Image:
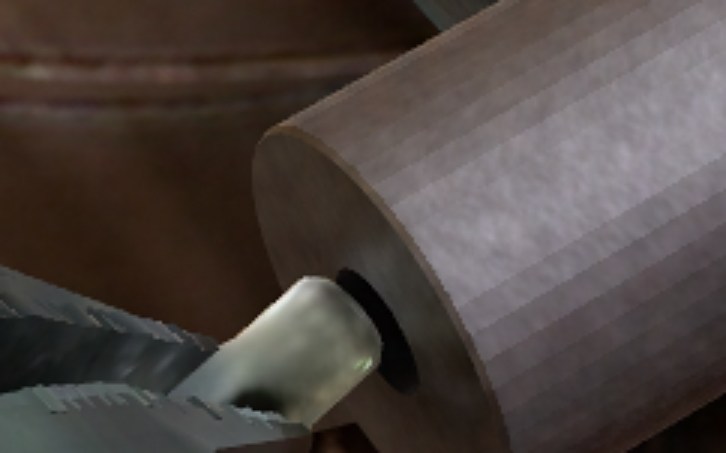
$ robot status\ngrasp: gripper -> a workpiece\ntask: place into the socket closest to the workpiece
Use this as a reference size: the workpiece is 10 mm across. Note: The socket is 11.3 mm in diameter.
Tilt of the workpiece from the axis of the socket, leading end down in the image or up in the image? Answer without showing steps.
up
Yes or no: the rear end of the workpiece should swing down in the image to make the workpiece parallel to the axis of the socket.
no
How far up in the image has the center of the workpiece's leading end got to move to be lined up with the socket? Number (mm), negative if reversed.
-2.3
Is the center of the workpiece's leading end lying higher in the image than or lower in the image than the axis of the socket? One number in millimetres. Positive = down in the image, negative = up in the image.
-2.3
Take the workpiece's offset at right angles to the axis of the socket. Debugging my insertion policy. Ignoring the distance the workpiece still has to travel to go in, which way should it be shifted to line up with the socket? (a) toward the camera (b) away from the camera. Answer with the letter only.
b
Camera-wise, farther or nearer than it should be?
Nearer
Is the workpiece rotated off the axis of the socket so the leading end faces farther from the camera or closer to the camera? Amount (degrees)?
1° farther
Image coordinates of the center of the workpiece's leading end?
(347, 315)
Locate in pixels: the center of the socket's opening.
(377, 332)
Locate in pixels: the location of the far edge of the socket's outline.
(358, 343)
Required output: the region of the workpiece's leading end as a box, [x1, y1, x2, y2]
[307, 271, 388, 358]
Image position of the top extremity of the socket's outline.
(340, 268)
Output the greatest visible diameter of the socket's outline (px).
146
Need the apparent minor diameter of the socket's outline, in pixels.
45
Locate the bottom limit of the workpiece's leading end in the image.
(385, 358)
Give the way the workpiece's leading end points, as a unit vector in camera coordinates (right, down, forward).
[0.68, -0.65, 0.34]
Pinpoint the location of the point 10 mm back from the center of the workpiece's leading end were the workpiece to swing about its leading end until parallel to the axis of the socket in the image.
(240, 376)
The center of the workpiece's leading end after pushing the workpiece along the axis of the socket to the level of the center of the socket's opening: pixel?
(368, 303)
